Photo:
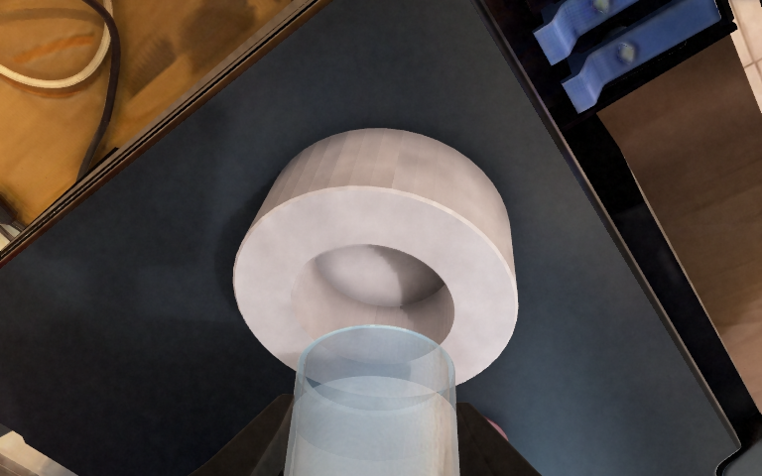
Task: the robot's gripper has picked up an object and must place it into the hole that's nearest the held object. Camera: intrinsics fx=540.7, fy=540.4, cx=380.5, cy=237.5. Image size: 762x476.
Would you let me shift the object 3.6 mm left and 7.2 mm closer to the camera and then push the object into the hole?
No. Tilt the object's tail end 6° left and 5° closer to the camera, pivoting on its leading end. Then make that move, and guide it straight in.
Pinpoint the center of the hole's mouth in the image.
(371, 309)
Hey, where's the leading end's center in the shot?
(375, 373)
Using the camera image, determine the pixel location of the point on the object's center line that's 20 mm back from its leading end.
(372, 460)
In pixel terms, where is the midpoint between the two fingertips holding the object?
(374, 421)
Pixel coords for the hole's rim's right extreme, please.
(453, 324)
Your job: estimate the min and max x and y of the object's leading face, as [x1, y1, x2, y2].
[297, 323, 455, 413]
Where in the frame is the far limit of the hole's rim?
(362, 362)
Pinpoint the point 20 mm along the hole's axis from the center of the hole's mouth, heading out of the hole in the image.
(357, 378)
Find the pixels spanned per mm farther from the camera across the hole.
3.0
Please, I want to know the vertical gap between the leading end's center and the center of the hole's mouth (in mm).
12.2 mm
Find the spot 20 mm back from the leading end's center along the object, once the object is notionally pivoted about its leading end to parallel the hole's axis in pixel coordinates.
(362, 454)
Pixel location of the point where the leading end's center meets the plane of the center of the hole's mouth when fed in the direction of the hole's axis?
(382, 333)
